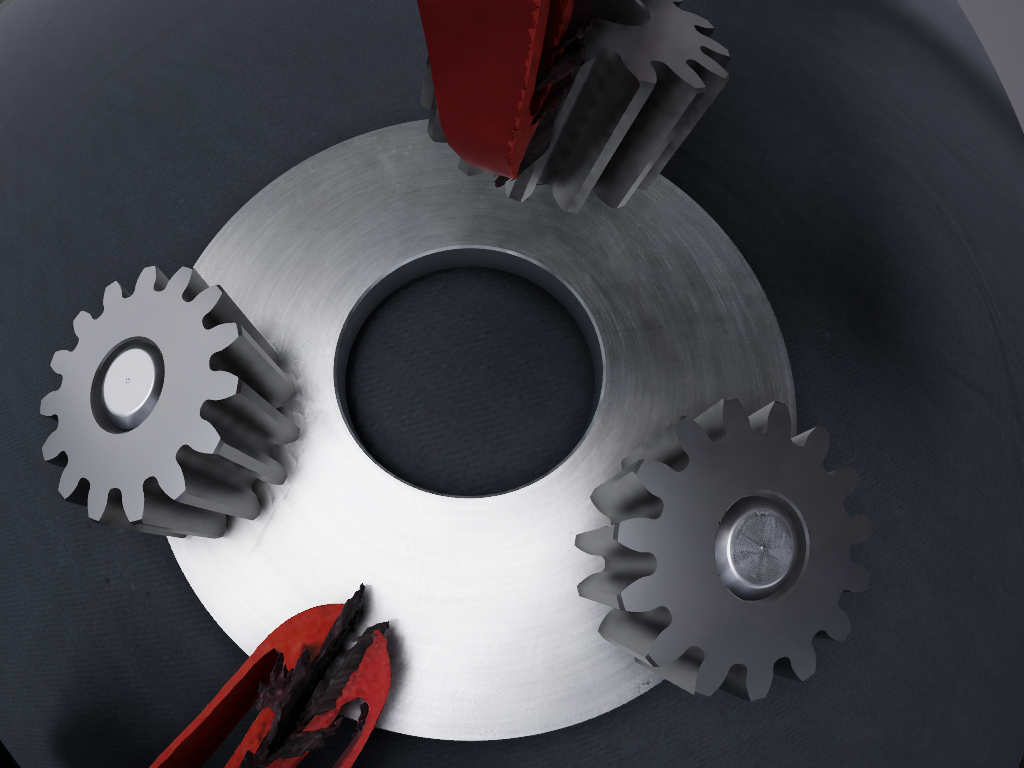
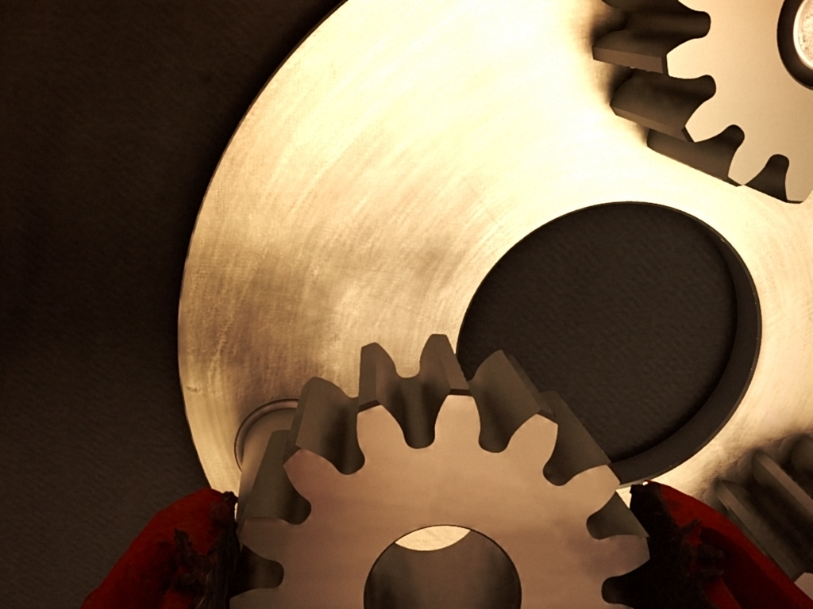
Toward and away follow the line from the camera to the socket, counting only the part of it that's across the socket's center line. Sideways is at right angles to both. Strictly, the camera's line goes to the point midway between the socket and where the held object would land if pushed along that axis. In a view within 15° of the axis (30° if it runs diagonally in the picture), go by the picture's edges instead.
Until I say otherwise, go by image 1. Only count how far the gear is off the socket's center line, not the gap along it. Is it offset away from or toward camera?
Away

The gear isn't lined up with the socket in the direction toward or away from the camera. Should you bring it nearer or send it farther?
Nearer

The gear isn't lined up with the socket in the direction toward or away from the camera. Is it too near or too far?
Too far

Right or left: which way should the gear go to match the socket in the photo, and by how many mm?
Left, 9.3 mm

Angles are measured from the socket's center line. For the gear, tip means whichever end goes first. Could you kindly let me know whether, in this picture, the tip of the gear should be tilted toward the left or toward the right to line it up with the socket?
The tip should be tilted toward the right.
